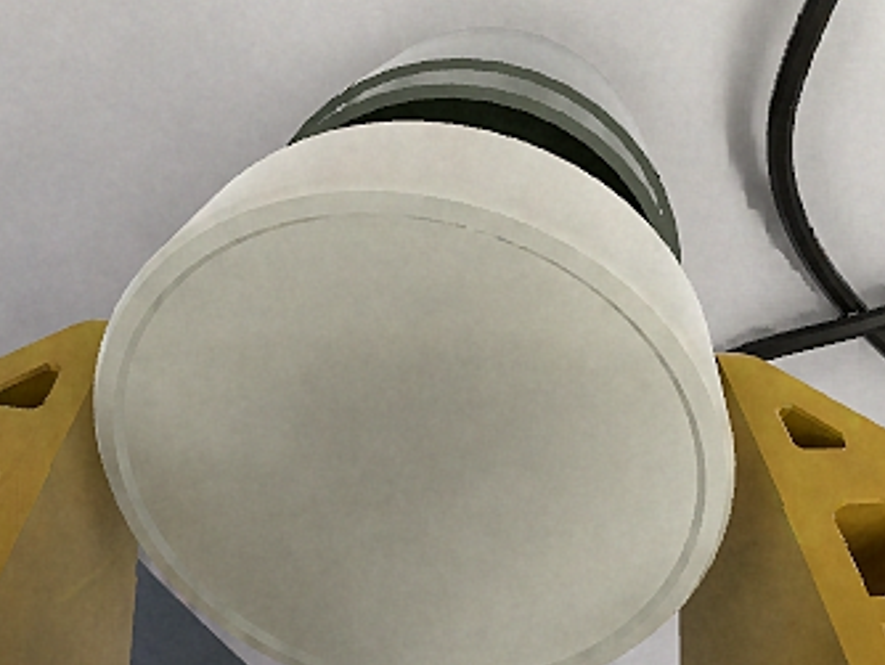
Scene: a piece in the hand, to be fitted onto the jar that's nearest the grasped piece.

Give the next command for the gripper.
Tilt the piece's tail end 5 degrees toward the viewer, pivoting on its leading end. Move the piece 4.0 mm toward the viewer. Then guide it straight on.
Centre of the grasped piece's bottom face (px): [424, 400]
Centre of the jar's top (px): [451, 313]
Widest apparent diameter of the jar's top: 451 px
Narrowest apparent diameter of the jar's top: 414 px
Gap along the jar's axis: 12.4 mm
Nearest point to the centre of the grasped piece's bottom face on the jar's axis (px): [436, 364]
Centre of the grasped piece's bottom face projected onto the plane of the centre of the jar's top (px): [440, 345]
